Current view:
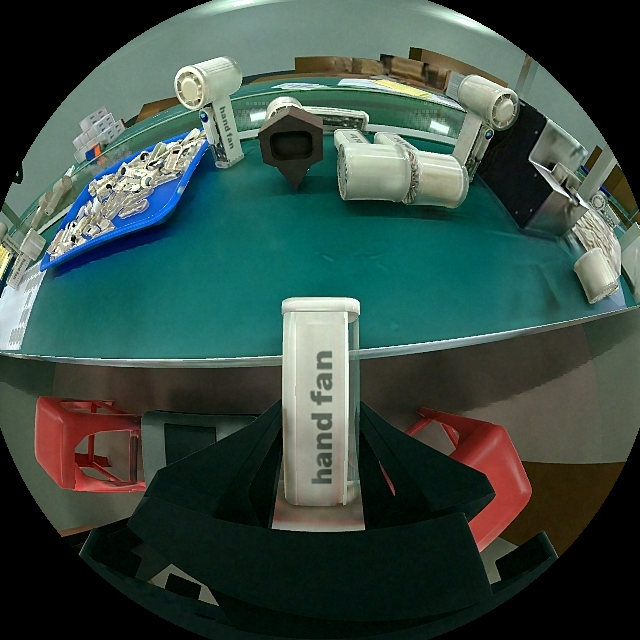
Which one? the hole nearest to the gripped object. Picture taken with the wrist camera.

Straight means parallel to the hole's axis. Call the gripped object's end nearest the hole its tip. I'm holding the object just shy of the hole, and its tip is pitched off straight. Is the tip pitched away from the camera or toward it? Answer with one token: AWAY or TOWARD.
TOWARD

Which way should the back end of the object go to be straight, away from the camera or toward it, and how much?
Toward the camera, 12 degrees.

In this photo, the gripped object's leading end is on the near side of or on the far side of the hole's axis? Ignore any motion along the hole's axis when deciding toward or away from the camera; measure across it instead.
far side

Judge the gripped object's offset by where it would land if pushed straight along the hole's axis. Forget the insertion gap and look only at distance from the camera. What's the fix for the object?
Move it toward the camera.

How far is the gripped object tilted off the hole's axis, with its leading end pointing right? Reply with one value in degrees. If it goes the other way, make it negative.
-1

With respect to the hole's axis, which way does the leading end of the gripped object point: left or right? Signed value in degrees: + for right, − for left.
-1

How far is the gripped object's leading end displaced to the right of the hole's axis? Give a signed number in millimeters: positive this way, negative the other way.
27

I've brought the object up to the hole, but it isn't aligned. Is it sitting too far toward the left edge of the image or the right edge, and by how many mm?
The right edge, 27 mm
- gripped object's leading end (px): (320, 305)
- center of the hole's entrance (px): (291, 145)
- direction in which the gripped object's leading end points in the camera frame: [0.00, -0.98, 0.20]
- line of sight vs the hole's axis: 24 degrees
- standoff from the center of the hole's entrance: 156 mm
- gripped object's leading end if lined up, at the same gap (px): (265, 292)
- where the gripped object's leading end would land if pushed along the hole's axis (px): (319, 157)
